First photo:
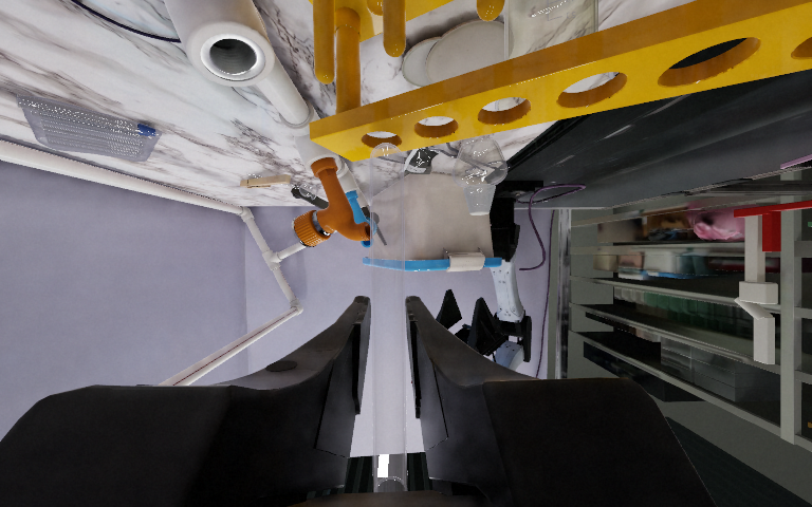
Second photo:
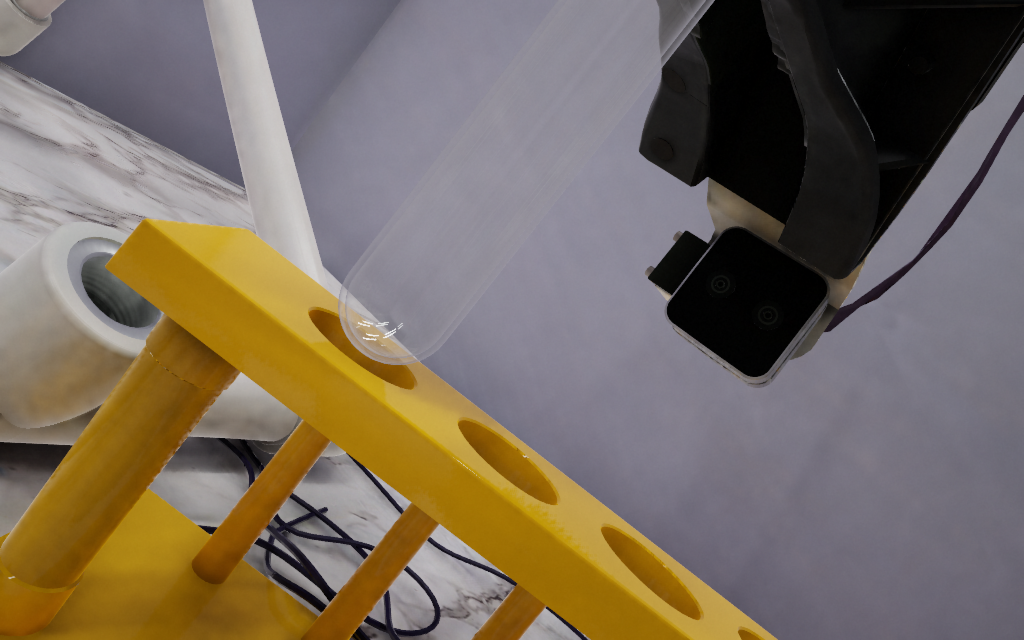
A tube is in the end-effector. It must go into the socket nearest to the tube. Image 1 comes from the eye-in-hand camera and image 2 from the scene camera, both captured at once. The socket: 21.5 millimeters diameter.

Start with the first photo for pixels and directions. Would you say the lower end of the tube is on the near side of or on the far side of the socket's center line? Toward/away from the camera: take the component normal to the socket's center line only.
far side

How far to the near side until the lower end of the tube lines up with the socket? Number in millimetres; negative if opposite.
+3.3

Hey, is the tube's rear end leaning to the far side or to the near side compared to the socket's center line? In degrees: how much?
0°

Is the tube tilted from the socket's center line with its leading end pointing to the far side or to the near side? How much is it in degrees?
0°

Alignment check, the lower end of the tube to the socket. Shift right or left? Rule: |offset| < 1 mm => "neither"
left

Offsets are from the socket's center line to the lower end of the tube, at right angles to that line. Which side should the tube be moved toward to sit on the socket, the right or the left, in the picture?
left

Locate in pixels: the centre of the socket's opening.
(381, 141)

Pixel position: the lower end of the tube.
(386, 144)

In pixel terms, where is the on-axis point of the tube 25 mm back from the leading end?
(387, 187)

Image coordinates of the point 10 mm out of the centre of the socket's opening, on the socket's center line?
(381, 159)

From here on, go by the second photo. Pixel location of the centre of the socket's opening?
(364, 347)

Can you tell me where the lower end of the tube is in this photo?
(363, 351)

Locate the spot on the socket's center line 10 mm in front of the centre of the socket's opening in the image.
(399, 302)

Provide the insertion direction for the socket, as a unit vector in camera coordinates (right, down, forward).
[-0.62, 0.78, 0.08]

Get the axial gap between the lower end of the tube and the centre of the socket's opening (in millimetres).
0.4

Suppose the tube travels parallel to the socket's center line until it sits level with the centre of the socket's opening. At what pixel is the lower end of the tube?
(361, 353)

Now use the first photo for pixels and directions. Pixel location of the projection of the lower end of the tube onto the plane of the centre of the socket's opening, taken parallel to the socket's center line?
(386, 143)
